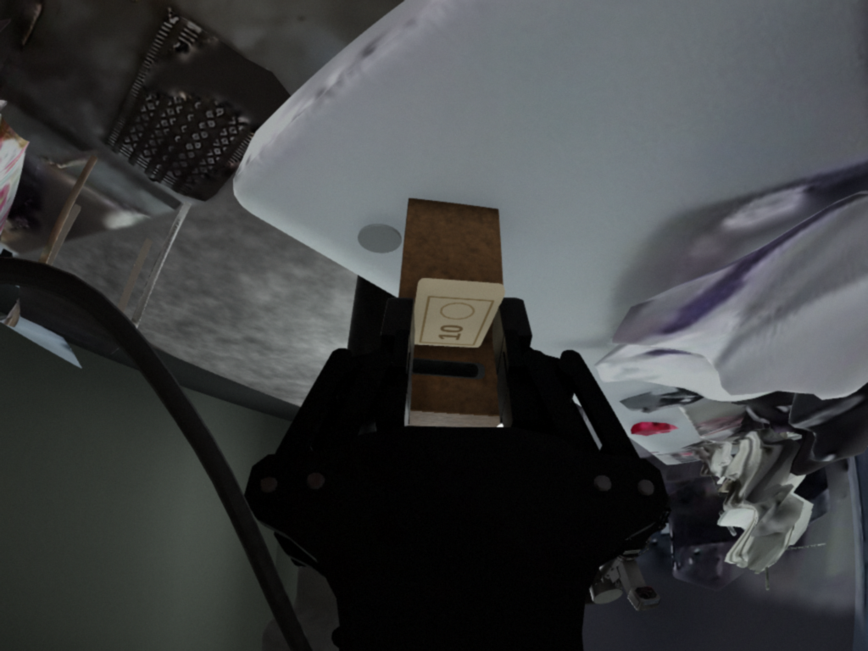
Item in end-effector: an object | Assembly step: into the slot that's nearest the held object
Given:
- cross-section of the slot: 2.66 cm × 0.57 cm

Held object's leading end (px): [445, 341]
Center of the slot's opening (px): [444, 368]
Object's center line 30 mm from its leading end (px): [458, 299]
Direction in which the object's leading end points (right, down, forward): [-0.11, 0.46, 0.88]
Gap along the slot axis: 11.4 mm
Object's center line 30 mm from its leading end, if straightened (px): [460, 300]
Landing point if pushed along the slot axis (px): [441, 353]
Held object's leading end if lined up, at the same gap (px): [449, 357]

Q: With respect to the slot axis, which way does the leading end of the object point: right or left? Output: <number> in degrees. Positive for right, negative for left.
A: 1

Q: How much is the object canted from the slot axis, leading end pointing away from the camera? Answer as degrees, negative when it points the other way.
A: -1

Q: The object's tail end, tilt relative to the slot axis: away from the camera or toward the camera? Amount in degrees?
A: Away, 1°

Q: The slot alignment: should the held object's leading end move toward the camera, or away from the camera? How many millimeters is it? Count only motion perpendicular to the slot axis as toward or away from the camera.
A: Toward, 5.3 mm
